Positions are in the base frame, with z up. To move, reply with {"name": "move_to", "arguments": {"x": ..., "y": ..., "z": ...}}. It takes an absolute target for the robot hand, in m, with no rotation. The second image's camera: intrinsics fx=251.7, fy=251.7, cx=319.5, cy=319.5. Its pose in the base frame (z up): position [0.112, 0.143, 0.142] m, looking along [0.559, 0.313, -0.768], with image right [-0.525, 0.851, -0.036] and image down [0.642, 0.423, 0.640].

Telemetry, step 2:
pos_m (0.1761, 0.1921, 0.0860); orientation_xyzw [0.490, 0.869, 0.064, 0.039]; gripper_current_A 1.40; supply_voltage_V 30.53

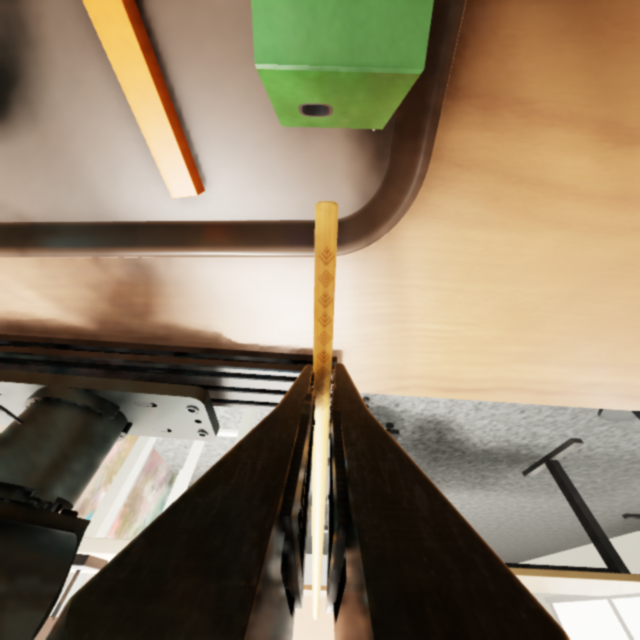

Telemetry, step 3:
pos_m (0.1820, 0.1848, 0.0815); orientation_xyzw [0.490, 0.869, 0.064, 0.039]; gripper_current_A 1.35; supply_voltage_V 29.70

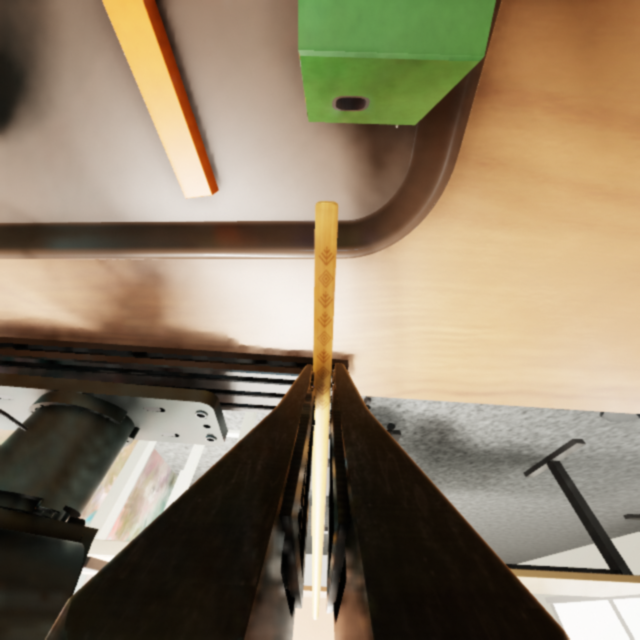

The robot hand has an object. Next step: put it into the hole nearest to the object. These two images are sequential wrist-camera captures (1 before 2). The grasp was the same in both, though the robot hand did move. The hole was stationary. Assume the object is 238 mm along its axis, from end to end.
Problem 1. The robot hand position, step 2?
(0.1761, 0.1921, 0.0860)
